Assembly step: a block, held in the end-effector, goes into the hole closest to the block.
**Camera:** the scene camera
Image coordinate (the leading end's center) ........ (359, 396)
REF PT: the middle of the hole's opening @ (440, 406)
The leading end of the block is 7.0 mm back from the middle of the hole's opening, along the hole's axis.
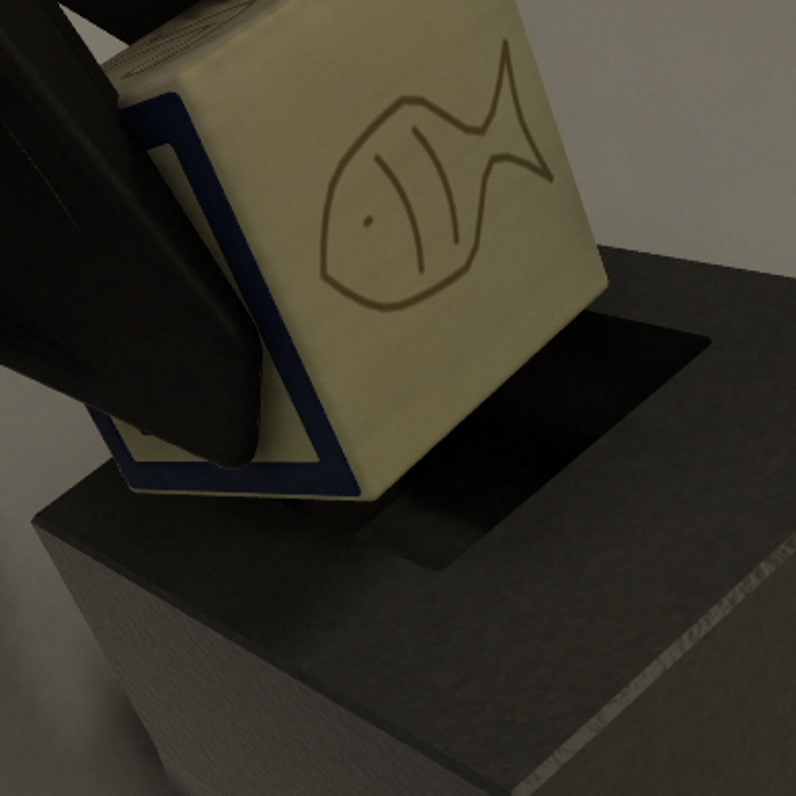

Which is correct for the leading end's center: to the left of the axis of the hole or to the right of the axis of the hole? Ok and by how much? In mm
Left, 5.9 mm

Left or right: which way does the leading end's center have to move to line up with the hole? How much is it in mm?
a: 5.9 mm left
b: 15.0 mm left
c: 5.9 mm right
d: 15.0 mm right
c

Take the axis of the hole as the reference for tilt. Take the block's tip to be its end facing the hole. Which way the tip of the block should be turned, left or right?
It should be turned to the left.

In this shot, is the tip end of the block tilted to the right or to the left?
It's tilted to the right.

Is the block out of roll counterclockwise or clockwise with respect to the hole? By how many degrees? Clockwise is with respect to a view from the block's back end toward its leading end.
Counterclockwise, 8.9°

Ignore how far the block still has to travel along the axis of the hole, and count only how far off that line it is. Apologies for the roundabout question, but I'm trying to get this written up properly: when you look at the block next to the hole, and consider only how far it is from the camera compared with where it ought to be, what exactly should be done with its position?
Move it farther from the camera

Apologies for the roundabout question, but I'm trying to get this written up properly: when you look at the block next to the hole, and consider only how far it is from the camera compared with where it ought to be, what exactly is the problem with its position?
It's too close to the camera

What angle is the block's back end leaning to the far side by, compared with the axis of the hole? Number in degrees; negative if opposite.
9.9

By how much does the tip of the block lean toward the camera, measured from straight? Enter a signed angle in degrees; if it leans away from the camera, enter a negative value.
9.9°
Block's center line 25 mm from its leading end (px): (223, 87)
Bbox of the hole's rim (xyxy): [197, 279, 717, 573]
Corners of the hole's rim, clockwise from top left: (197, 466), (442, 279), (717, 338), (438, 573)
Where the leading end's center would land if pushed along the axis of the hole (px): (383, 467)
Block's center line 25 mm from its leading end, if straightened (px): (254, 88)
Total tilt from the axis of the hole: 11.1°
